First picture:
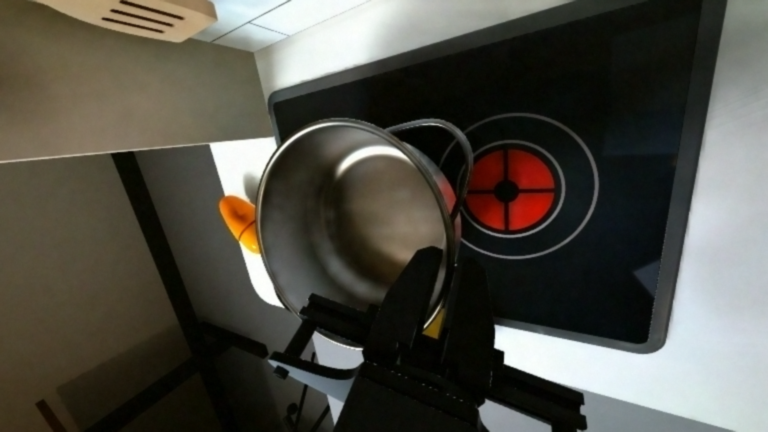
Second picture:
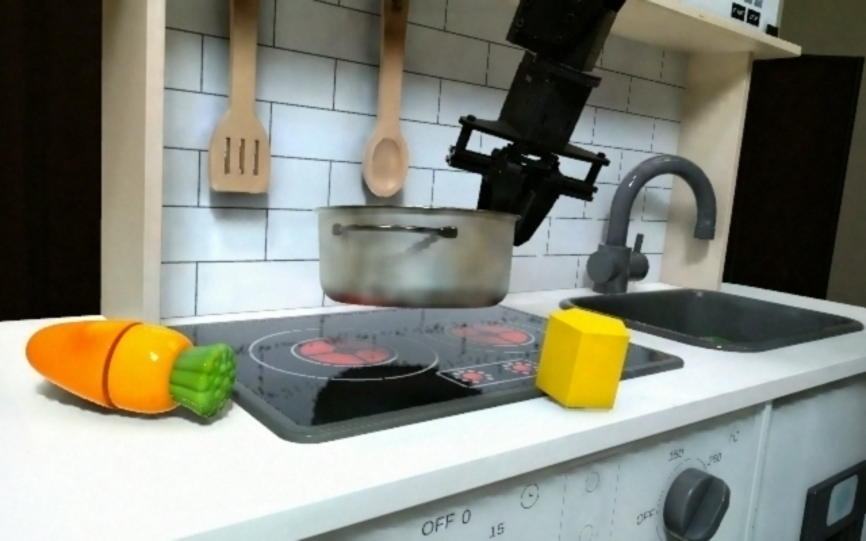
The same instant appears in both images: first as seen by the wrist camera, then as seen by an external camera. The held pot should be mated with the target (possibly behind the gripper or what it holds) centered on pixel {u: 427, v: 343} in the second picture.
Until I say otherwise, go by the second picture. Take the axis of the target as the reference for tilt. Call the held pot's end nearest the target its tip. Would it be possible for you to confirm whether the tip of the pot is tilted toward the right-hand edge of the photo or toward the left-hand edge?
It is tilted toward the right-hand edge.
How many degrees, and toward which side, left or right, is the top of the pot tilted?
2.4 degrees, left
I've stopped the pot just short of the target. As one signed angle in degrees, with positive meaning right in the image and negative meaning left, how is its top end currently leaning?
-2.4°
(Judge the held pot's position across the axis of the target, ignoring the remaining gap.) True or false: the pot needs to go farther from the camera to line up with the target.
True
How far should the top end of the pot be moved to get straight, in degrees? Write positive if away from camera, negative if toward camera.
-7.7°
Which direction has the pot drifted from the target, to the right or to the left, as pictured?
It has drifted to the left.
